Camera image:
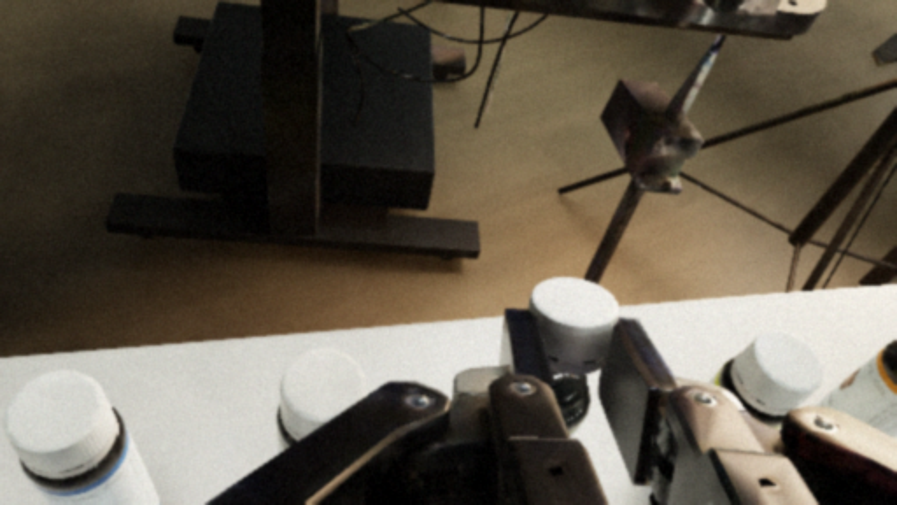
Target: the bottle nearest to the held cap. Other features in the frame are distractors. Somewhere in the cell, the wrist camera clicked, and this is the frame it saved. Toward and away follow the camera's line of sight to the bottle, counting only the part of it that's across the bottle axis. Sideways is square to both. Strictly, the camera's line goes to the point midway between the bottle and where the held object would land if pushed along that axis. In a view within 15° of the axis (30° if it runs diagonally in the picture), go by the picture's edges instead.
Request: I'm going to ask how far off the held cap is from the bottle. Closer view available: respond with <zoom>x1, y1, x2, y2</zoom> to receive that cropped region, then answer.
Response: <zoom>380, 255, 630, 505</zoom>
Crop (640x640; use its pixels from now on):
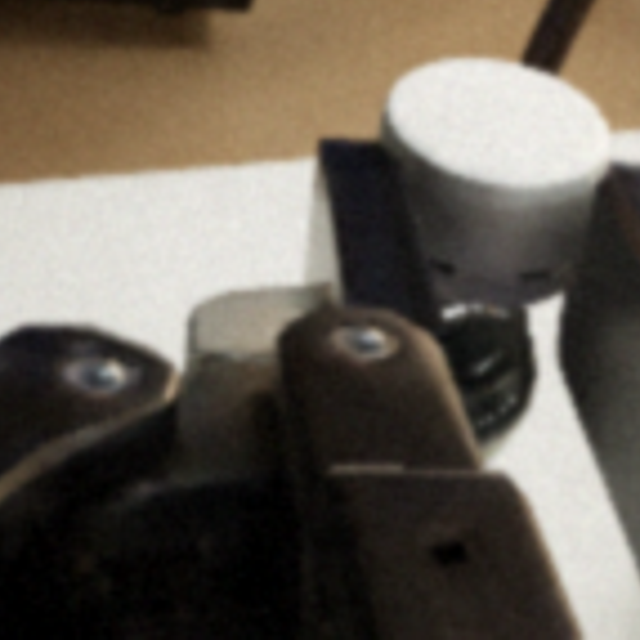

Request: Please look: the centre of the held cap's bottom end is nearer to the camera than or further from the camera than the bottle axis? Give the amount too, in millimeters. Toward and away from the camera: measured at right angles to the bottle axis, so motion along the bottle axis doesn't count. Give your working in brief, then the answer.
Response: Leading end at (474,235), bottle at (458,313)
Gap along the axis ≈ 24.2 mm
Pushed straight on, it lands at (409,353)
Its miss has a component of 59.7 px nearer to the camera
Scale that way ≈ 7.87 px/mm
Offset = 59.7 / 7.87 = 7.6 mm
Answer: 7.6 mm nearer

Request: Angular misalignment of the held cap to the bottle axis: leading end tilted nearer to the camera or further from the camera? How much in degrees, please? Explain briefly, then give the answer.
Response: Leading end at (474,235)
10 mm back along its center line: (491,150)
If it were straight, that would be at (505,178)
The difference has a component of 21.8 px further from the camera
At about 8.5 px/mm, that's 21.8 / 8.5 = 2.6 mm
Its upper end leans asin(2.6 / 10) = 15° that way, so its leading end points nearer to the camera
Answer: 15° nearer

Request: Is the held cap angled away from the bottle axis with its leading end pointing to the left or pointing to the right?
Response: Right

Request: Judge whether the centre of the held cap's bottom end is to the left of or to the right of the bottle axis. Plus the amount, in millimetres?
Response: 2.4 mm left

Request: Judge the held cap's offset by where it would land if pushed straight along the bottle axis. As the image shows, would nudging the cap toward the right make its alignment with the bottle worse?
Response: No
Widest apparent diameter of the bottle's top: 152 px
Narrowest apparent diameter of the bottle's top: 123 px
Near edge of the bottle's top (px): (427,369)
